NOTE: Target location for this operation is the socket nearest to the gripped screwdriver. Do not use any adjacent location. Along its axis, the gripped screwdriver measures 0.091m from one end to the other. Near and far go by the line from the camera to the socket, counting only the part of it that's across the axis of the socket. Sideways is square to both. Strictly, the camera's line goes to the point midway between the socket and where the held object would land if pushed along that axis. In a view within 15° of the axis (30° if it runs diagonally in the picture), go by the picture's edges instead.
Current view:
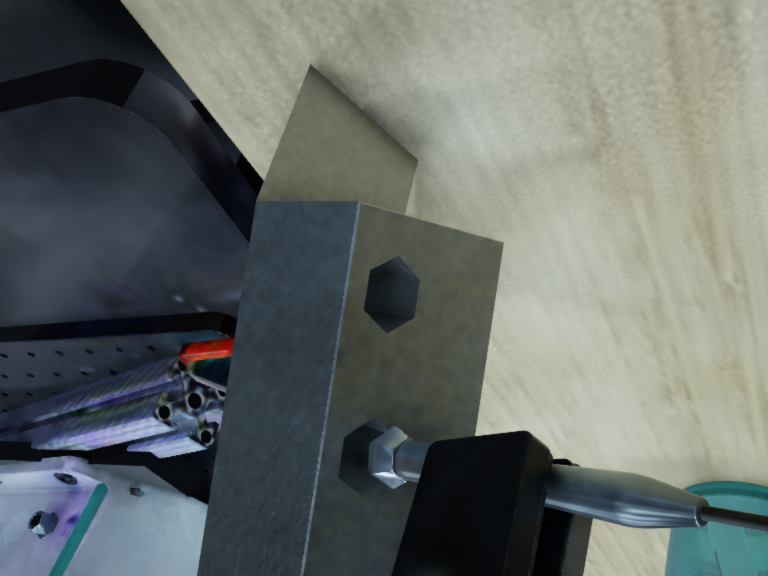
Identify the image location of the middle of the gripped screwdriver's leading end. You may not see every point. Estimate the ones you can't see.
(383, 455)
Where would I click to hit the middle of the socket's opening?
(368, 456)
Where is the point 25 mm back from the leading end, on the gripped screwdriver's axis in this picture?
(471, 471)
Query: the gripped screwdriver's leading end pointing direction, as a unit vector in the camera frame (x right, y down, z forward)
[-0.62, 0.06, 0.78]
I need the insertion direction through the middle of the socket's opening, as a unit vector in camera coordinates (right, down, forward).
[-0.68, -0.09, 0.73]
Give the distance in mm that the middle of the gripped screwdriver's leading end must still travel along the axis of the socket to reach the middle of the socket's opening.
6.7 mm
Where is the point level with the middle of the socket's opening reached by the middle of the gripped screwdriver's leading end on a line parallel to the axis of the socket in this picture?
(361, 447)
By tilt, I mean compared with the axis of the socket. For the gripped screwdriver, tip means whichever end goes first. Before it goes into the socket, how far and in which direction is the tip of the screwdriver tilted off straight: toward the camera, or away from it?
8° away from the camera
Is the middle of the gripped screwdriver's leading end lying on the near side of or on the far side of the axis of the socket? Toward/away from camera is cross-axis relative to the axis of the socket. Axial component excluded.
near side
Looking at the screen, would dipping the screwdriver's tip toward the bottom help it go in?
No
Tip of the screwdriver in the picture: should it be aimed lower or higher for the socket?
higher
